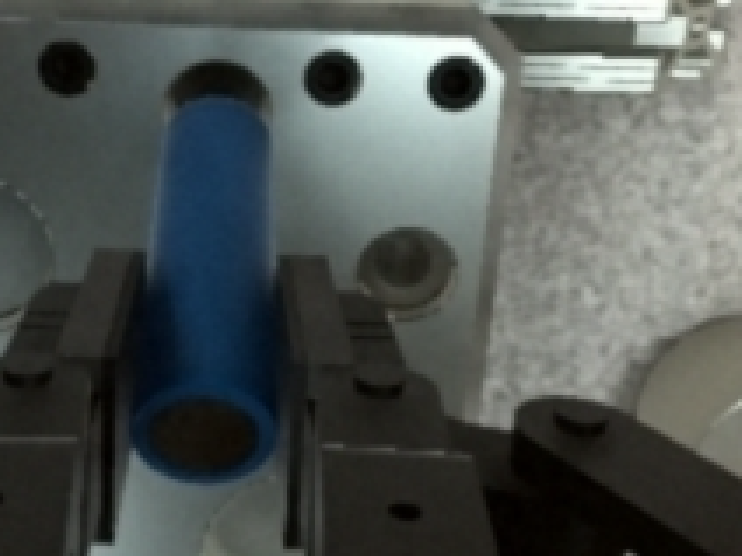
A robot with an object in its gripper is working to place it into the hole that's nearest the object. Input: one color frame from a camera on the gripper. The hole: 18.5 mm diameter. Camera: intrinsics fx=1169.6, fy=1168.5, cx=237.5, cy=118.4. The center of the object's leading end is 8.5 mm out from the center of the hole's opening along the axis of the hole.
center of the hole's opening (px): [217, 113]
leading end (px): [217, 140]
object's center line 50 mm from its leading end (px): [207, 356]
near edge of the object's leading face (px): [218, 94]
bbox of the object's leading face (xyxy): [163, 94, 271, 184]
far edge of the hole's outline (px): [216, 164]
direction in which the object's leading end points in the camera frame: [0.01, -0.55, 0.84]
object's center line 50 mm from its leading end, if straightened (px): [214, 273]
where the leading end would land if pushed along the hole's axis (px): [217, 124]
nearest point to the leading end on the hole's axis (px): [216, 129]
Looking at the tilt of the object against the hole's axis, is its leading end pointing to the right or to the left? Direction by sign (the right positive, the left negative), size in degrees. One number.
1
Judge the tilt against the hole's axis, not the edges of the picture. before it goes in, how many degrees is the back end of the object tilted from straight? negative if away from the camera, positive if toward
-15°
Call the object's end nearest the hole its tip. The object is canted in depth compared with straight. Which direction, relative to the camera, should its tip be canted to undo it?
Away from the camera
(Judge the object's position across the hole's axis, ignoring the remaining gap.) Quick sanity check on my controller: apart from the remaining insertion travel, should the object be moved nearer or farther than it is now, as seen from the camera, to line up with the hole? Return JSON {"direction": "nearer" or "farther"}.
{"direction": "nearer"}
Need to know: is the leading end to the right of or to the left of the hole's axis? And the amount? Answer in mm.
right, 0.1 mm
